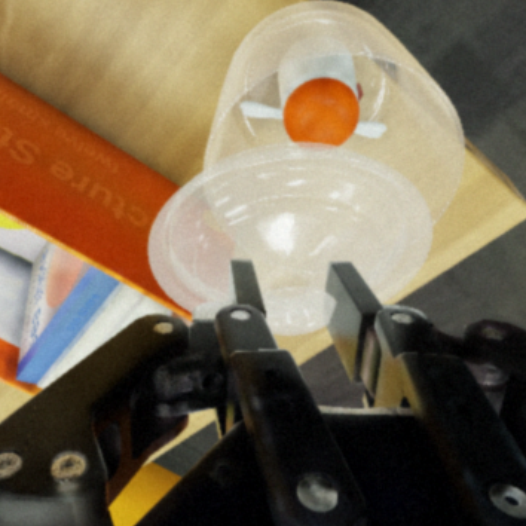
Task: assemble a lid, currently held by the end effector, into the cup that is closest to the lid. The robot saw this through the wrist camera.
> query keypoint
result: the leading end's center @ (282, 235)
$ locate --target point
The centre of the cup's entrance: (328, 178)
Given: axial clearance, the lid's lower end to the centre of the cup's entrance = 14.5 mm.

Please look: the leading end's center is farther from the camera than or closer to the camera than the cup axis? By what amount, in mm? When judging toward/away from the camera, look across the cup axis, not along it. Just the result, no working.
Farther, 12 mm
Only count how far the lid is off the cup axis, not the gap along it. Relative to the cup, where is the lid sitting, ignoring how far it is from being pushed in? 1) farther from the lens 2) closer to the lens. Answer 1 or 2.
1
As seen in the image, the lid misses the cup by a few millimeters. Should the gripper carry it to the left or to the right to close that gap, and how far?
To the right, 18 mm
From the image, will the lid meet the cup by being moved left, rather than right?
No
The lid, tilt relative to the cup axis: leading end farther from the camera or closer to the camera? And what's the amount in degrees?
Closer, 13 degrees
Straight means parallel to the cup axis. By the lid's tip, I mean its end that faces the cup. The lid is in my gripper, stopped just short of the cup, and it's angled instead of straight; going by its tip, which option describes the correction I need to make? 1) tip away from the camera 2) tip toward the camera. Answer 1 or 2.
1
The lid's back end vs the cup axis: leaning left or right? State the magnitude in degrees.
Right, 2 degrees
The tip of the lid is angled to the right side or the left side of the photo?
It is angled to the left side.
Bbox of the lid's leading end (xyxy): [164, 140, 407, 302]
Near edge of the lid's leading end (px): (267, 142)
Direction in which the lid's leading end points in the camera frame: [0.03, -0.75, 0.66]
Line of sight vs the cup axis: 31 degrees
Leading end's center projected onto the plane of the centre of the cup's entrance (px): (281, 212)
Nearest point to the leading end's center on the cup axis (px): (332, 200)
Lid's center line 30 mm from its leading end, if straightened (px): (285, 292)
